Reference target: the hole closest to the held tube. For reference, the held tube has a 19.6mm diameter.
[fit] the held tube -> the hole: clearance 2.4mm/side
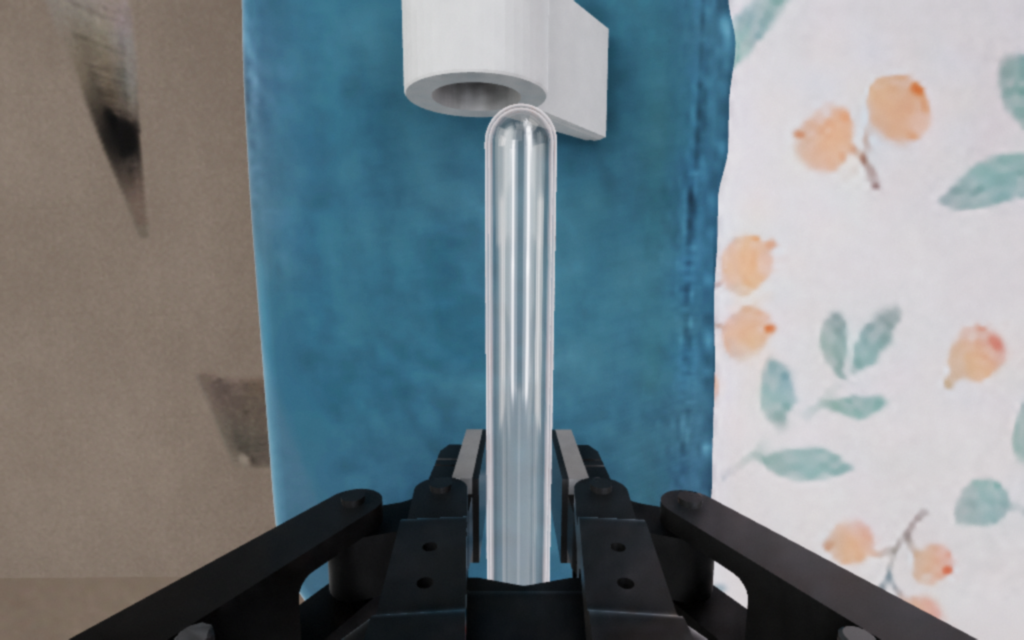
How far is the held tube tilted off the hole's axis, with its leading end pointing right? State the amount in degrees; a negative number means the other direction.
0

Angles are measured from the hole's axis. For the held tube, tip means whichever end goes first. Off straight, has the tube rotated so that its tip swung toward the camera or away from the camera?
Toward the camera

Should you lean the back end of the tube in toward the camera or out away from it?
toward

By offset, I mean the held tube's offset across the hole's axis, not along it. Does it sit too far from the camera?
No.

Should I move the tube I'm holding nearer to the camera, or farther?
I should move it farther.

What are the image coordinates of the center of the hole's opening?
[476, 97]

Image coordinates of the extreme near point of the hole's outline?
[474, 82]

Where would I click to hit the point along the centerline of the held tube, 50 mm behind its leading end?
[519, 290]

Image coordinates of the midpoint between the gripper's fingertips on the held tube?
[518, 468]

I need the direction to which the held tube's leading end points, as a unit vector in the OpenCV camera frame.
[0.00, -0.99, -0.16]

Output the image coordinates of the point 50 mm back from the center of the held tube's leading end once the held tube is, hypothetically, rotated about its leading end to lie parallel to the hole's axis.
[520, 290]

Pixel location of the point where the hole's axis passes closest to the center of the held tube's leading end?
[476, 107]

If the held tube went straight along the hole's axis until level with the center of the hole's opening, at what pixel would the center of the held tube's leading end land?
[521, 95]

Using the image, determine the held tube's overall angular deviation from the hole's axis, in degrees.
2°
